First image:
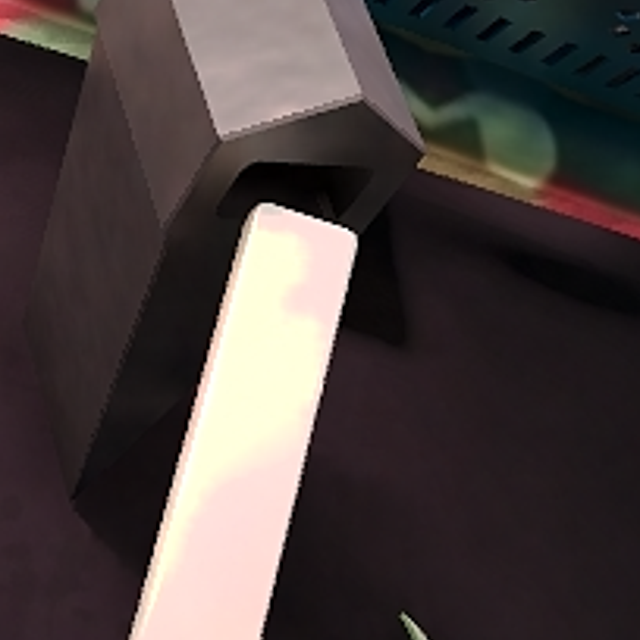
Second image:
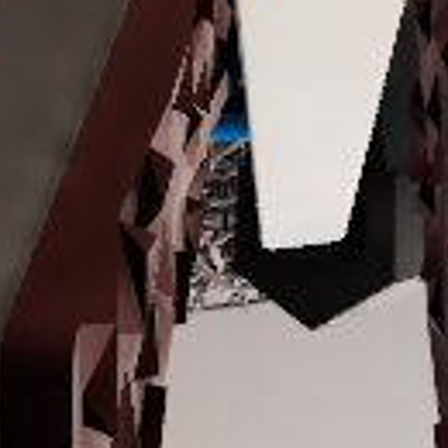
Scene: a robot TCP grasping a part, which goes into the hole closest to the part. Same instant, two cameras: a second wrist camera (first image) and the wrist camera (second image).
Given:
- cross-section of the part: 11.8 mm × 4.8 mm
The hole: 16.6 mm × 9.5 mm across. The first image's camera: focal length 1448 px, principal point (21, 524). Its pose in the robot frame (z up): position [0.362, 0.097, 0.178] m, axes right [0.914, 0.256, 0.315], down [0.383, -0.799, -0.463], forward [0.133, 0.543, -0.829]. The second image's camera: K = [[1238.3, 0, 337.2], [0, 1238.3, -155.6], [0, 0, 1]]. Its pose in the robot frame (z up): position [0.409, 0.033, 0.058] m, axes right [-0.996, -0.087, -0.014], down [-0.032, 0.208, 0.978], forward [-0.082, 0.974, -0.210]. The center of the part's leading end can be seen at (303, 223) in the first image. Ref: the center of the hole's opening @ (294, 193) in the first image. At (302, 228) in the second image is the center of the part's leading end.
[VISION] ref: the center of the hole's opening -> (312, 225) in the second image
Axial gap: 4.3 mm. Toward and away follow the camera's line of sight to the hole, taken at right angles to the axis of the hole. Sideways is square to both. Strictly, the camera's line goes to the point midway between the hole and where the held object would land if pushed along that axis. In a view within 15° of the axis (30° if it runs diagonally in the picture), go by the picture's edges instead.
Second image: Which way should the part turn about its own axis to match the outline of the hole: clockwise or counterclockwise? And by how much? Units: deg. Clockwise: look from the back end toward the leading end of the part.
Clockwise, 11 deg
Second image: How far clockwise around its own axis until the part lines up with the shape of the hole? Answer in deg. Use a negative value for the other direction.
11
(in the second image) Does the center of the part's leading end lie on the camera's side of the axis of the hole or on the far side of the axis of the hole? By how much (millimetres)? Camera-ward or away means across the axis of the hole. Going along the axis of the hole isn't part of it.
Camera's side, 0.4 mm
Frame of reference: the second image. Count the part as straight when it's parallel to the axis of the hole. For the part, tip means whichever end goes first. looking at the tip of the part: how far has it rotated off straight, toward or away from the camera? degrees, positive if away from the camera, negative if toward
+28°
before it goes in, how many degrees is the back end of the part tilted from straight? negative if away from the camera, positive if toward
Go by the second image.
+28°
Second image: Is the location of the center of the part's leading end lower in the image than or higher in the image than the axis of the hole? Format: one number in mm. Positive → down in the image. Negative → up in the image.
0.3
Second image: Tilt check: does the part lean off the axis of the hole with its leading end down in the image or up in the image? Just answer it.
Down
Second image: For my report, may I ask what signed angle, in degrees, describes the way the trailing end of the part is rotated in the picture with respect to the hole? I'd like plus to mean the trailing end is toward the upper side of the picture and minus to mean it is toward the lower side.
+9°
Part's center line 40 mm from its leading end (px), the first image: (214, 565)
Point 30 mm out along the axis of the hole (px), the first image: (381, 429)
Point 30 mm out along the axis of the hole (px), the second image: (210, 243)
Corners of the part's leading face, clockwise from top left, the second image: (258, 216), (341, 206), (345, 240), (262, 251)
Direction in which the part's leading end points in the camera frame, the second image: [-0.04, 0.45, 0.89]
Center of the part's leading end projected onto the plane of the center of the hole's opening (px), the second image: (314, 226)
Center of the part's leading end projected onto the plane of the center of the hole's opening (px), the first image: (291, 192)
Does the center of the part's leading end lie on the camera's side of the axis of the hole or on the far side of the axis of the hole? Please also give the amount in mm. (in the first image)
Camera's side, 0.4 mm
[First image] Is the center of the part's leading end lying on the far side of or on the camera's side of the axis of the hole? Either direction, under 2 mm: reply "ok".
ok
